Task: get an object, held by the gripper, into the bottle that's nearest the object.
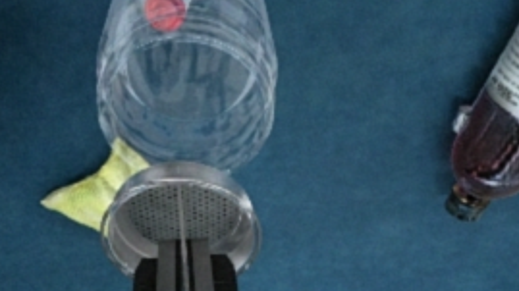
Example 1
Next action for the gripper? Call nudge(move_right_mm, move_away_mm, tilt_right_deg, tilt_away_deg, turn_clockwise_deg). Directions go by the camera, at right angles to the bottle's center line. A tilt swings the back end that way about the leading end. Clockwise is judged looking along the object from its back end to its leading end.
nudge(0.1, -22.5, 1, 1, 0)
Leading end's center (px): [182, 212]
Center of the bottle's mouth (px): [186, 117]
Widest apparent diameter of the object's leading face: 131 px
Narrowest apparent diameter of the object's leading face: 97 px
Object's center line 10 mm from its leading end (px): [181, 233]
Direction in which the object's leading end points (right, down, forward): [-0.02, -0.69, 0.72]
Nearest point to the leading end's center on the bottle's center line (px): [184, 159]
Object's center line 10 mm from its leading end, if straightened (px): [182, 233]
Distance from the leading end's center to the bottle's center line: 22.5 mm
